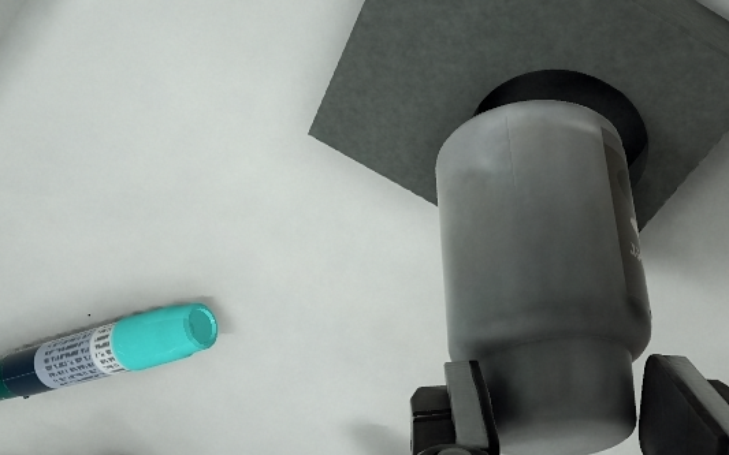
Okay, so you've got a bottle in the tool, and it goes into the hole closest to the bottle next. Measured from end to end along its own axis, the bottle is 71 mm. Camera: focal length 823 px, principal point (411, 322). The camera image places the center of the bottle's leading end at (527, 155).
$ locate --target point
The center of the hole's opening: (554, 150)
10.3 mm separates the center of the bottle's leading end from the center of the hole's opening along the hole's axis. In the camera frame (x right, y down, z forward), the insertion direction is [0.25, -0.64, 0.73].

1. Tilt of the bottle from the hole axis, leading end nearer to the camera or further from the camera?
nearer
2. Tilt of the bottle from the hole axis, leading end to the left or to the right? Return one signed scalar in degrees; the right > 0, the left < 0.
-18
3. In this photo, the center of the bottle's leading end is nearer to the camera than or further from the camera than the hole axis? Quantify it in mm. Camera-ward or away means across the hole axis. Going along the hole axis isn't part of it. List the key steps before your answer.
Leading end at (527, 155), hole at (554, 150)
Gap along the axis ≈ 10.3 mm
Pushed straight in, it lands at (533, 135)
Its miss has a component of 9.0 px nearer to the camera
Scale that way ≈ 3.62 px/mm
Offset = 9.0 / 3.62 = 2.5 mm
=> 2.5 mm nearer
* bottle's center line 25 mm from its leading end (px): (537, 243)
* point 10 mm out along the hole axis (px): (549, 170)
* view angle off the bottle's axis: 52 degrees
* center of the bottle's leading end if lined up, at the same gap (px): (549, 170)
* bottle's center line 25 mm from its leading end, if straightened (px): (509, 211)
